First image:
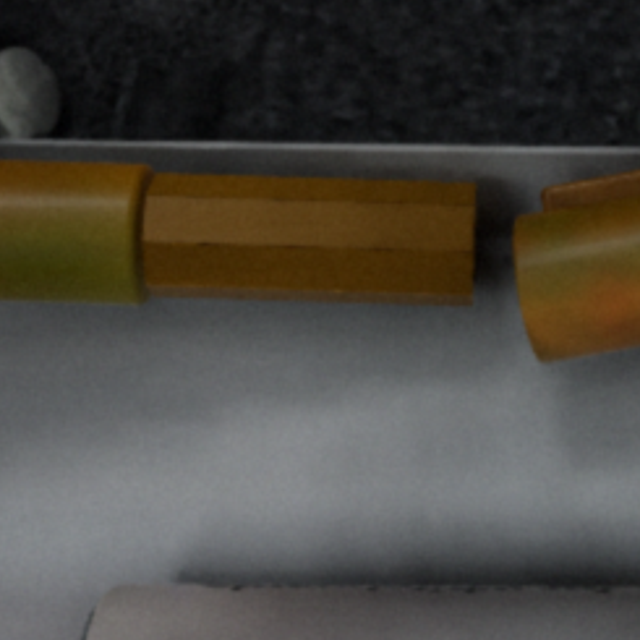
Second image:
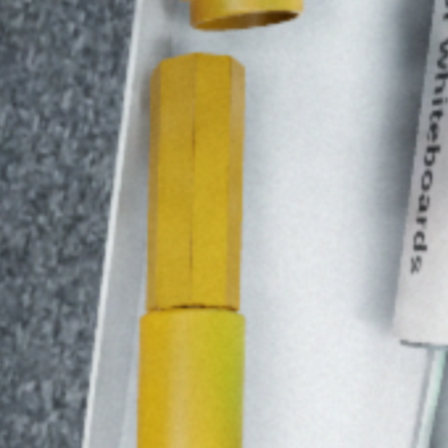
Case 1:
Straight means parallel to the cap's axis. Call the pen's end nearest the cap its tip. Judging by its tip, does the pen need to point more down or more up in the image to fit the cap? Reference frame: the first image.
up
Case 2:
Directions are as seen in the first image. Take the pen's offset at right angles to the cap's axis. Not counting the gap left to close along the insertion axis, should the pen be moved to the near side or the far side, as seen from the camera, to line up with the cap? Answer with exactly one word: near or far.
near
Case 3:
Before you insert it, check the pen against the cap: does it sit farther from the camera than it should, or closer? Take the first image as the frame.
Farther
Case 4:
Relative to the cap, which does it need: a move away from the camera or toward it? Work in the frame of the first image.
toward
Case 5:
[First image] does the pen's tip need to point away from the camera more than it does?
no
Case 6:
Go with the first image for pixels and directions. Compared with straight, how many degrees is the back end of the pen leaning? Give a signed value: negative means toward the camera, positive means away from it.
-10°
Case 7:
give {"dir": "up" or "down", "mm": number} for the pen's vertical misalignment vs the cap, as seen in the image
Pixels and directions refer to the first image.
{"dir": "up", "mm": 5.9}
